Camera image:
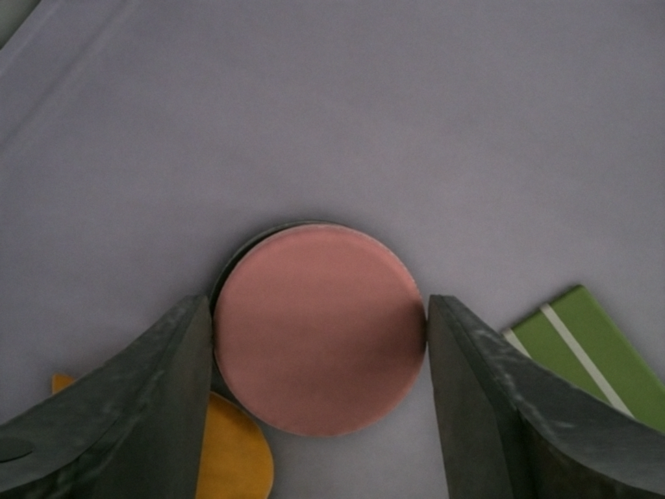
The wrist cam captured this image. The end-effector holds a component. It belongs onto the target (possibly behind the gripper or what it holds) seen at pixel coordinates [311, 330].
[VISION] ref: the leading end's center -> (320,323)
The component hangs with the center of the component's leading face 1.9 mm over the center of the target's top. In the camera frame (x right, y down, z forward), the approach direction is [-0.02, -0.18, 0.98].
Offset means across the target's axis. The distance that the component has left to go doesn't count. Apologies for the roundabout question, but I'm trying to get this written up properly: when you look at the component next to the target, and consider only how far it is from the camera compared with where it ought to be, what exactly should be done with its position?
Move it farther from the camera

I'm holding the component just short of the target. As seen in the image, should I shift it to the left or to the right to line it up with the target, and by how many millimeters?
To the left, 2.0 mm

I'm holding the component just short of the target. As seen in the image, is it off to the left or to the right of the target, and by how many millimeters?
To the right, 2.0 mm
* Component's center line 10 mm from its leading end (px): (319,336)
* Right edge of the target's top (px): (416,331)
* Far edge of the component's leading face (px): (319,418)
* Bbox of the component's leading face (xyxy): [220, 223, 421, 417]
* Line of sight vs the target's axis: 16°
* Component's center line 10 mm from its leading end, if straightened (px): (320,336)
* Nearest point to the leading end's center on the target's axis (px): (311,333)
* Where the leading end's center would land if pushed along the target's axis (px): (320,320)
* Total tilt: 1°
